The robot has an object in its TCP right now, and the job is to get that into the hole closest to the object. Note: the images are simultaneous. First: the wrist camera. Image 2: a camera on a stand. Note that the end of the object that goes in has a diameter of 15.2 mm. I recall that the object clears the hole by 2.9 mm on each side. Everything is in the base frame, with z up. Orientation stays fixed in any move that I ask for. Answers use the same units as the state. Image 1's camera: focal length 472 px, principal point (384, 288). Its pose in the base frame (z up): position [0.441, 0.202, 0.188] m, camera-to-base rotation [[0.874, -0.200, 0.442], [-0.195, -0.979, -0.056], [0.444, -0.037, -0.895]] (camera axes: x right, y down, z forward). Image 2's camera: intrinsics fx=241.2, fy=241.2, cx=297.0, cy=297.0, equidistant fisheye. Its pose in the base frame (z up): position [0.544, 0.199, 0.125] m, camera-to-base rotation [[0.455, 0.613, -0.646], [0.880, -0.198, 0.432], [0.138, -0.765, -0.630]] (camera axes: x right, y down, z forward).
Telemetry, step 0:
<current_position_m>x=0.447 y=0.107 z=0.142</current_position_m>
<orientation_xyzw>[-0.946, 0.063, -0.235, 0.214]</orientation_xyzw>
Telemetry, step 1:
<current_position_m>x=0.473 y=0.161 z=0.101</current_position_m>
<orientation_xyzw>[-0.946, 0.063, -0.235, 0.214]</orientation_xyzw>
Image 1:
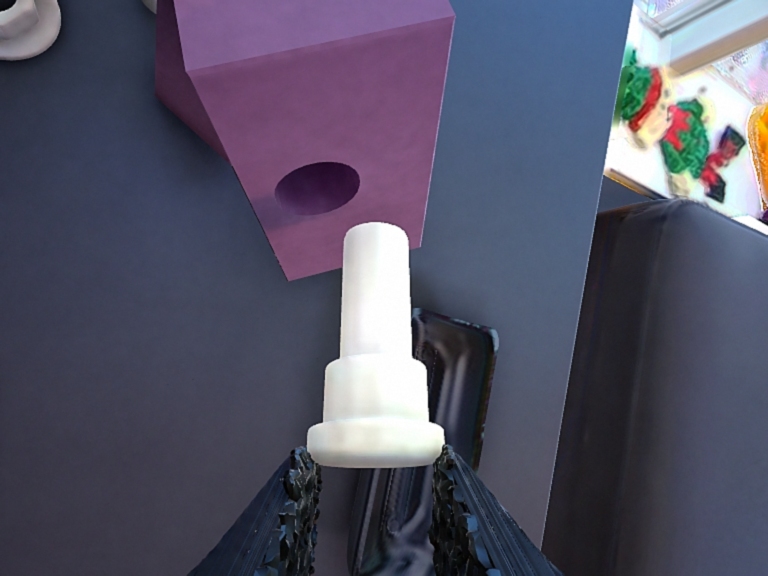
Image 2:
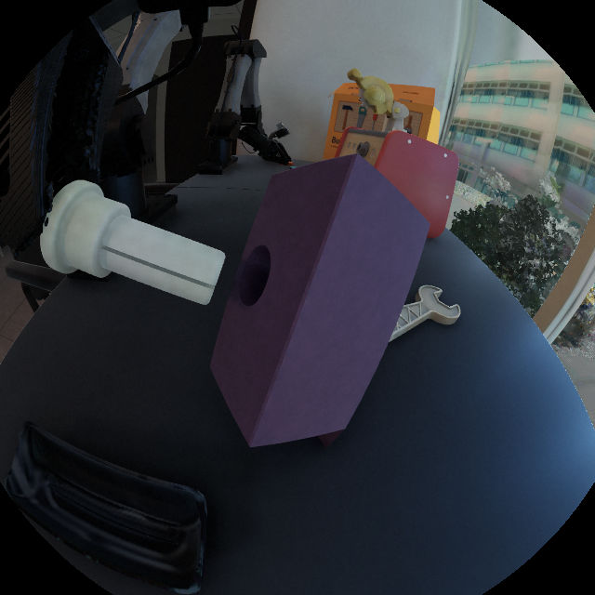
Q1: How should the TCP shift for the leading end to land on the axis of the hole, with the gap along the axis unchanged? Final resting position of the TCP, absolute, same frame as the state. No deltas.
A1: x=0.462 y=0.162 z=0.100
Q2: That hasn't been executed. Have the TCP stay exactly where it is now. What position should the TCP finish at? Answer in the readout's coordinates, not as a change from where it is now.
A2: x=0.473 y=0.161 z=0.101
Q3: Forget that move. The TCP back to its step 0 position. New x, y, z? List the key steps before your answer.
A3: Now at x=0.473 y=0.161 z=0.101
Move by x=-0.026 y=-0.054 z=0.041
x: 0.473 - 0.026 = 0.447
y: 0.161 - 0.054 = 0.107
z: 0.101 + 0.041 = 0.142
=> x=0.447 y=0.107 z=0.142
